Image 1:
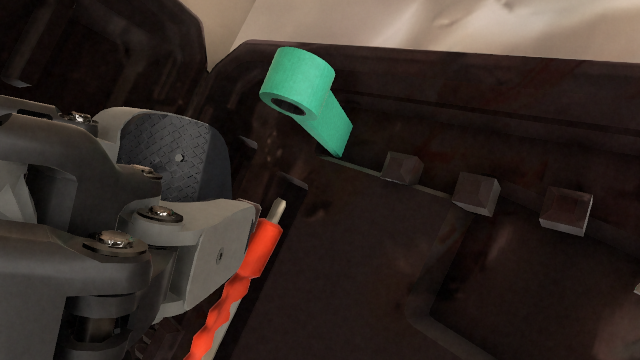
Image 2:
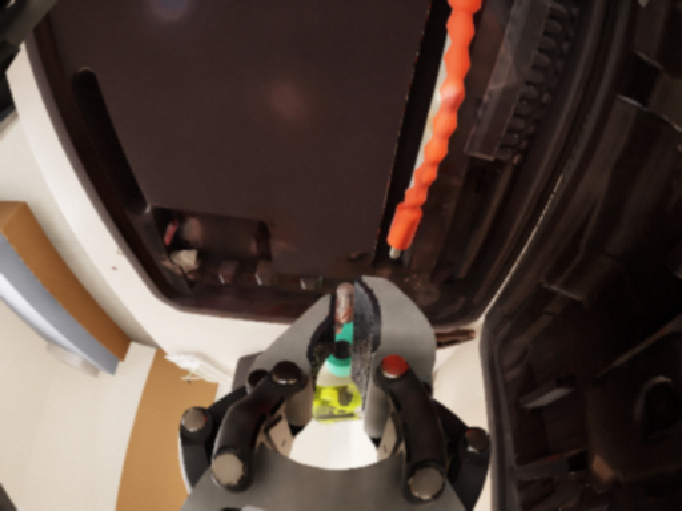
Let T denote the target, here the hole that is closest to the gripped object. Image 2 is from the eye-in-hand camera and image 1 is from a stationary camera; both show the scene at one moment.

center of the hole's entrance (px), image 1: [288, 107]
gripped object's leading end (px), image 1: [249, 201]
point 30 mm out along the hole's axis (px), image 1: [254, 191]
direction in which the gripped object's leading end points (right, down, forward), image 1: [0.30, -0.95, 0.04]
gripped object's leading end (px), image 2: [345, 317]
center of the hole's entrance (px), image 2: [341, 349]
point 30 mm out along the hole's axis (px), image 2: [341, 324]
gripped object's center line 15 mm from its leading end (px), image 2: [345, 296]
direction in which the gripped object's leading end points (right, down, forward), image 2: [0.00, 0.75, 0.66]
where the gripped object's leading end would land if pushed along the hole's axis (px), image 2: [345, 347]
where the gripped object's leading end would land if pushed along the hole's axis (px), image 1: [287, 108]
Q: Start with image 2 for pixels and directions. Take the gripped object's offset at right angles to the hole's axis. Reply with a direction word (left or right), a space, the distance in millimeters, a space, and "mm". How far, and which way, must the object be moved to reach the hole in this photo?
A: left 2.0 mm
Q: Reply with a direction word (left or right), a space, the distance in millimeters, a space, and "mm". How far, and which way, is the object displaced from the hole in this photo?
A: right 2.0 mm
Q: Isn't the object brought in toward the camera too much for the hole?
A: No
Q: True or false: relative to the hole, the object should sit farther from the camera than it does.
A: False
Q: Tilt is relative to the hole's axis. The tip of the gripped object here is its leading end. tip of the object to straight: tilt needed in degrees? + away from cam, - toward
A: +6°
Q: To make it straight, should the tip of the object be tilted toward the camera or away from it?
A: The tip should be tilted 6° away from the camera.
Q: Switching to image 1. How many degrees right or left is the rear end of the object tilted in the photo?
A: 4° right.
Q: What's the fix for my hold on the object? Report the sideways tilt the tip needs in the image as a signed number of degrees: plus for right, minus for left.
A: 4°
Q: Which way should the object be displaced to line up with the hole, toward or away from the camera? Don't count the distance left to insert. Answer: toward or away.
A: toward
